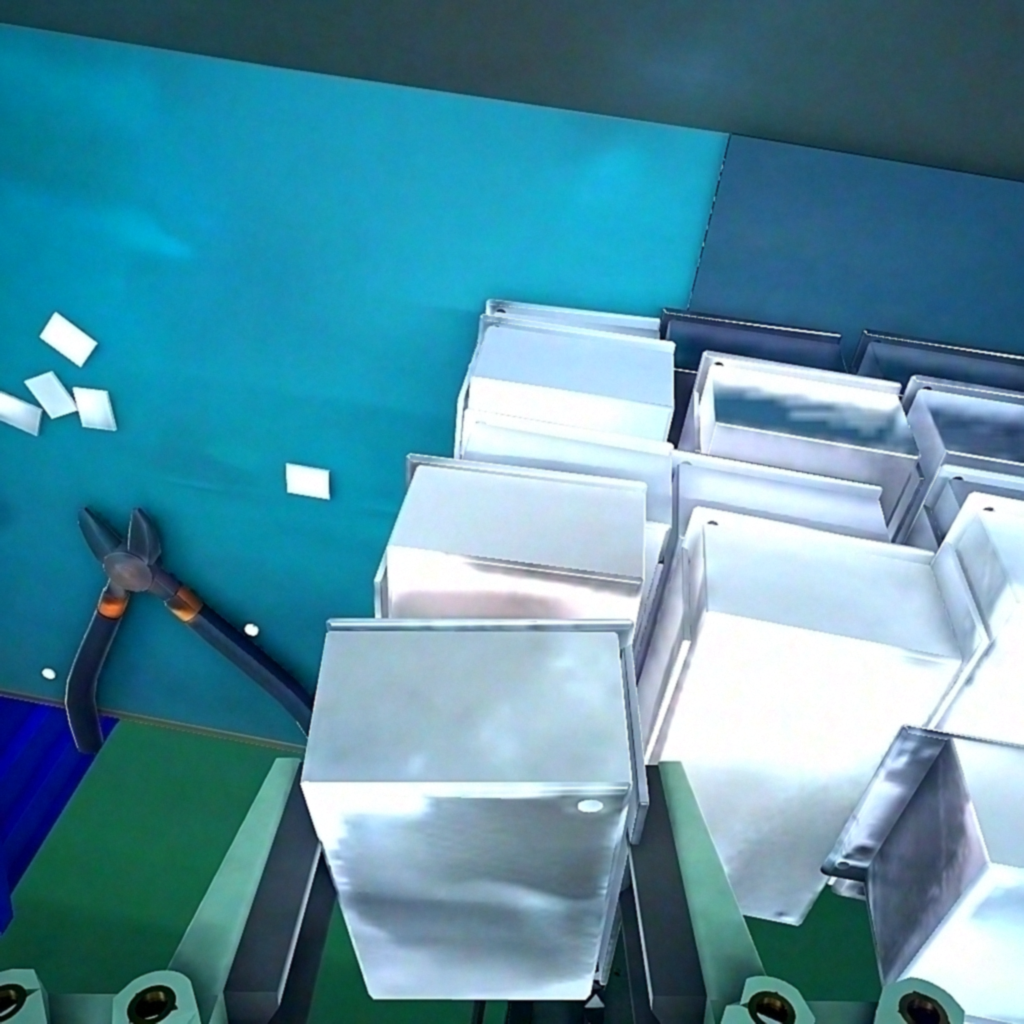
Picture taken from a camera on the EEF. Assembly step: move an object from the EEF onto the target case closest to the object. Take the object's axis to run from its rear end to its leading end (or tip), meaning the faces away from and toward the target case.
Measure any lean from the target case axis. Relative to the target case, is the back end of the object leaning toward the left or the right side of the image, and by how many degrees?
Toward the right side, 9.1 degrees
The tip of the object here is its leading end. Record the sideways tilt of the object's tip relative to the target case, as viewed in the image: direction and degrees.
Left, 9.1°
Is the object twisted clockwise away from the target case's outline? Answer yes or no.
No
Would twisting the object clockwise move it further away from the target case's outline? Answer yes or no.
No
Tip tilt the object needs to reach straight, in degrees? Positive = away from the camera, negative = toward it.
+7.7°
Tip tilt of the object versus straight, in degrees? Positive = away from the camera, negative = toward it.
-7.7°
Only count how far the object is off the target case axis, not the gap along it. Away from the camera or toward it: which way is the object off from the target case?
toward
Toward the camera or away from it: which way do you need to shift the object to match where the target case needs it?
Away
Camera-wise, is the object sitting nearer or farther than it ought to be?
nearer
